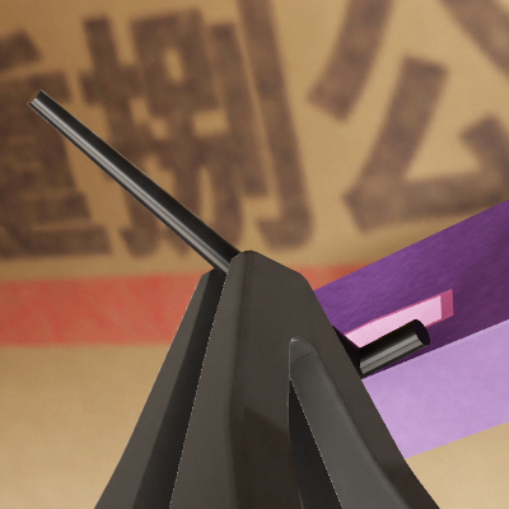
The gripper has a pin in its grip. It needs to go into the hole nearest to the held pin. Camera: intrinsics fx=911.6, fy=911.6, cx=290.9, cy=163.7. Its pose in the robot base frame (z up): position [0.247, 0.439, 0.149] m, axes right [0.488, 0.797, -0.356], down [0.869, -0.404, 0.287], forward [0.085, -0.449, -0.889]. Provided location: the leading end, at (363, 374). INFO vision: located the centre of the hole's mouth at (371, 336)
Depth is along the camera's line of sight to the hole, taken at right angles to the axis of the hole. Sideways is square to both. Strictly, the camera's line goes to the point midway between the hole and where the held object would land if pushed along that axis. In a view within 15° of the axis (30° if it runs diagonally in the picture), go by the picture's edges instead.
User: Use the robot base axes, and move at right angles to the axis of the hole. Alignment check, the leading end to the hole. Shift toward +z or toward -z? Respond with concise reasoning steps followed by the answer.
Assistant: Move to the right ≈ 5.4 mm, along [-0.20, 0.83, -0.52]
Move further from the camera ≈ 11.5 mm, along [-0.30, -0.56, -0.78]
z: 5.4 × -0.52 + 11.5 × -0.78 = -11.8 mm
So: -z
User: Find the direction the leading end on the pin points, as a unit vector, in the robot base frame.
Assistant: [0.90, 0.08, -0.43]
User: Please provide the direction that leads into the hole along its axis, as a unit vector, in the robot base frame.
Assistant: [0.93, 0.00, -0.36]
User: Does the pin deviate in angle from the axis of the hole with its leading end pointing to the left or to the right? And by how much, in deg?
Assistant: right, 7 degrees
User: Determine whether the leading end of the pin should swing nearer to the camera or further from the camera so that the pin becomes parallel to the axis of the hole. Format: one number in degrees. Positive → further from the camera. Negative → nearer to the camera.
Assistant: -1
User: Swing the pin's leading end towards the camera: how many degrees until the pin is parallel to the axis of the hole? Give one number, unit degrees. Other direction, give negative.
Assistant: +1
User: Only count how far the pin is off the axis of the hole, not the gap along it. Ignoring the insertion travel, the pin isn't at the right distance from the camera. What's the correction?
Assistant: Move it farther from the camera.
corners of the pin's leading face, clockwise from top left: (302, 395), (429, 330), (431, 350), (300, 415)
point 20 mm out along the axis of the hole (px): (309, 264)
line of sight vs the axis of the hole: 55 degrees
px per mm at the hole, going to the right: 5.4
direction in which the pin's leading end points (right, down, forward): [0.66, 0.62, 0.42]
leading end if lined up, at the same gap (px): (361, 324)
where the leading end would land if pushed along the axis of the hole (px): (374, 386)
